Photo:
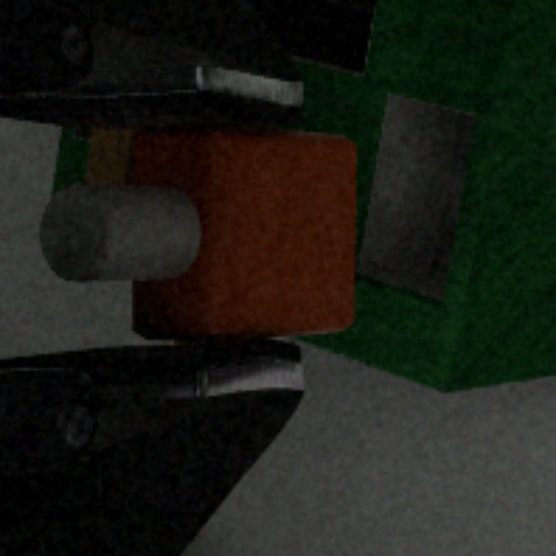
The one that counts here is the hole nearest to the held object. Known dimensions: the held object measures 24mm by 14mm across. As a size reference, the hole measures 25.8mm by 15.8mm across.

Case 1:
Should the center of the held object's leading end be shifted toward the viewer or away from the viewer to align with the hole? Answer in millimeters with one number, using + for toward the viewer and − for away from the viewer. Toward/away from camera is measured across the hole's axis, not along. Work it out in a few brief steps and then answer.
Leading end at (320, 232), hole at (411, 195)
Gap along the axis ≈ 19.7 mm
Pushed straight in, it lands at (429, 232)
Its miss has a component of 18.3 px toward the viewer
Scale that way ≈ 5.58 px/mm
Offset = 18.3 / 5.58 = 3.3 mm
So: -3.3

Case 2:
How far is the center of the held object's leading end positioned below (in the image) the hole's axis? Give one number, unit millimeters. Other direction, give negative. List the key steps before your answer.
Leading end at (320, 232), hole at (411, 195)
Gap along the axis ≈ 19.7 mm
Pushed straight in, it lands at (429, 232)
Its miss has a component of 36.7 px toward the bottom of the picture
Scale that way ≈ 7.25 px/mm
Offset = 36.7 / 7.25 = 5.1 mm
So: 5.1

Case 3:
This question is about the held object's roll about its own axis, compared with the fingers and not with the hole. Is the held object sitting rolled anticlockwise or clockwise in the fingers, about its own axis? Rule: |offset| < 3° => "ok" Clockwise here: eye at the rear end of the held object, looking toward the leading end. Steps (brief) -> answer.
Across its leading end, its midline runs from (319, 325) to (322, 140)
Square in the fingers, that would run from (321, 325) to (320, 140)
So it's rolled about 1° clockwise
So: ok

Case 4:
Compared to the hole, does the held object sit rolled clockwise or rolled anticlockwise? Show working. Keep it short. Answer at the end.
Across its leading end, its midline runs from (319, 325) to (322, 140)
Matched to the hole, that would run from (304, 322) to (337, 142)
So it's rolled about 12° anticlockwise
So: anticlockwise

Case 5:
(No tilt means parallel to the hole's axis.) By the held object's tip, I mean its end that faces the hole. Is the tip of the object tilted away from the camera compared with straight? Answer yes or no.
yes

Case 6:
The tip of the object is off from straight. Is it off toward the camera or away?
away

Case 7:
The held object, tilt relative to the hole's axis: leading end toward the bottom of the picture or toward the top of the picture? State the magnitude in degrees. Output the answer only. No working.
0°

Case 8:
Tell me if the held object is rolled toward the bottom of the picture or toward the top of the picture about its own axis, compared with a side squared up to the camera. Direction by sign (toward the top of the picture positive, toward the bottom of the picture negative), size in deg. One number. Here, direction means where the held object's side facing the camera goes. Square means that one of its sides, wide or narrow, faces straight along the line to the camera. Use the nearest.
-1

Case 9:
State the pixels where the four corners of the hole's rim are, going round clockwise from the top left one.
(383, 90), (474, 112), (439, 303), (351, 274)

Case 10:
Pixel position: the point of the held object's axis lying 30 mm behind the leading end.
(122, 232)

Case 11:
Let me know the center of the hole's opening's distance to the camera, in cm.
20.0 cm

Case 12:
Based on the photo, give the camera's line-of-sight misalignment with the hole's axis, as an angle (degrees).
42°
